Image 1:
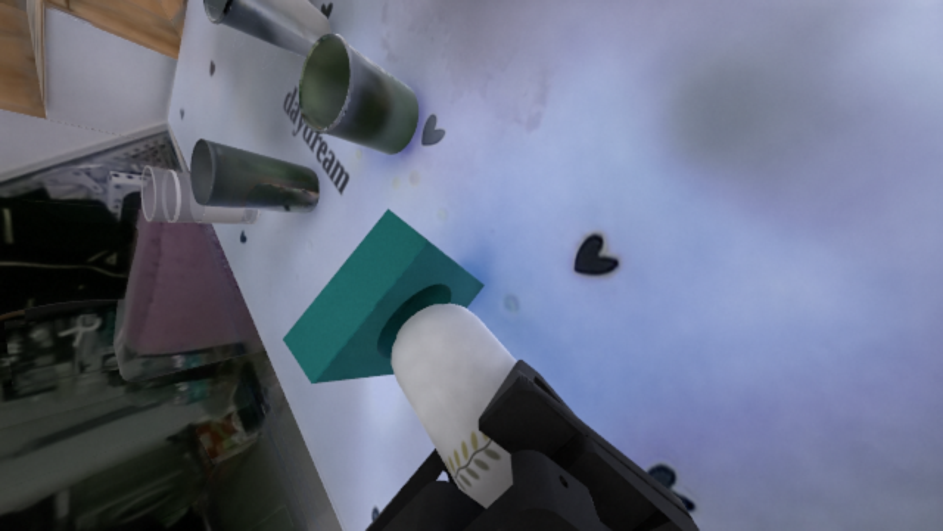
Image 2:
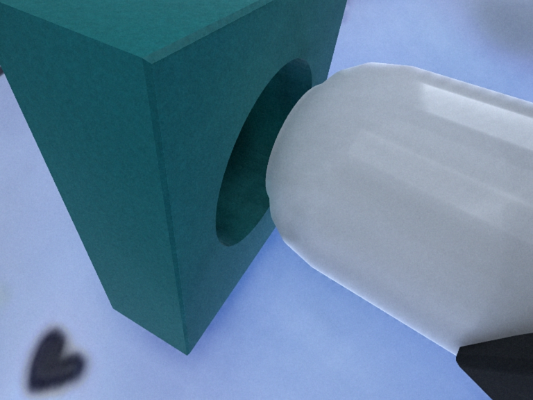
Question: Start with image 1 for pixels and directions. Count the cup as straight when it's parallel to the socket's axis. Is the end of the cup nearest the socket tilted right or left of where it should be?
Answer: right
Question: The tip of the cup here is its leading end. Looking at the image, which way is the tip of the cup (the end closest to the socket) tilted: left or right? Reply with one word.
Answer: right
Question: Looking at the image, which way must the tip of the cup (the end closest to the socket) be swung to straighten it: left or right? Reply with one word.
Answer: left
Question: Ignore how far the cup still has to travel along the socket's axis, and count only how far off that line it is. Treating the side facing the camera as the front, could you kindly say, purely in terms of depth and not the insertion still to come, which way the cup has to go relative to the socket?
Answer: Toward the back
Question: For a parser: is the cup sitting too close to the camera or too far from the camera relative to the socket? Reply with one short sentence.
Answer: It is too close to the camera.
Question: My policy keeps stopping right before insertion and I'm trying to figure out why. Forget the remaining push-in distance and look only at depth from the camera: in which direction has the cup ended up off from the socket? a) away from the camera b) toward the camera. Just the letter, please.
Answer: b
